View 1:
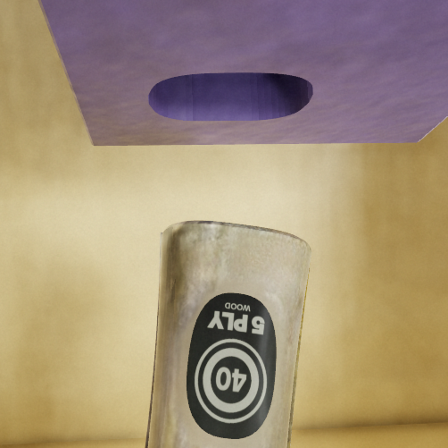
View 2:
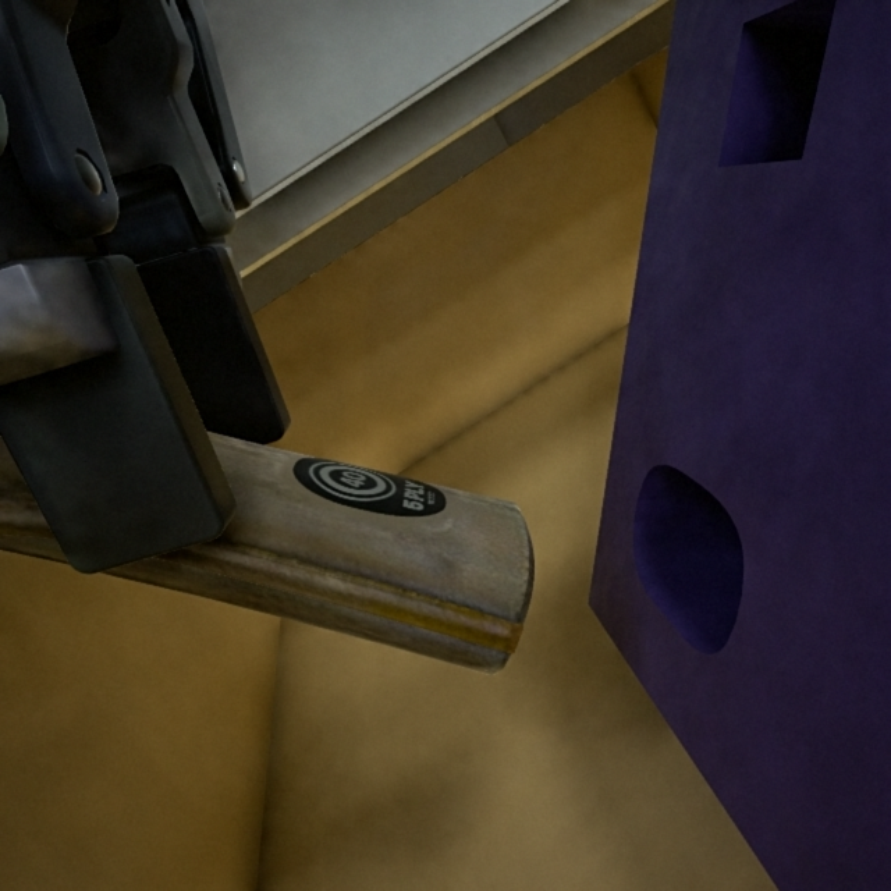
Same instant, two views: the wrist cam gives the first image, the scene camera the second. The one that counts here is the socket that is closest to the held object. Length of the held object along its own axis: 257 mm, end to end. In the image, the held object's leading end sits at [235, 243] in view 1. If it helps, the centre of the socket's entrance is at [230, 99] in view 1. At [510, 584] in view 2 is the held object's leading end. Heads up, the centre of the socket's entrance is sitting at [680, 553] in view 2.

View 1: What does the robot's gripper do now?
Swing the held object's back end 8° right and 14° to the far side, pivoting on its leading end. Shift the held object 5 mm to the near side. Then push it straight in.
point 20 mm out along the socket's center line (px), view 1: [234, 184]
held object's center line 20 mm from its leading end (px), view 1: [224, 332]
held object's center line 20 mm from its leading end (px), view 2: [402, 556]
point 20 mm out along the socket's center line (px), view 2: [578, 557]
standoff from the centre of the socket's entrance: 32 mm
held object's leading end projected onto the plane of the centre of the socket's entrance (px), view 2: [676, 576]
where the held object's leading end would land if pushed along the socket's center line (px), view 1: [229, 106]
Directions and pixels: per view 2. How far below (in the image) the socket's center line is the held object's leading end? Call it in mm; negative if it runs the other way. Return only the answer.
4
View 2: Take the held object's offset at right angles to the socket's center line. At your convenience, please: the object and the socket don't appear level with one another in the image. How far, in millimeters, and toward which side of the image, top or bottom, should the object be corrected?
Toward the top, 4 mm
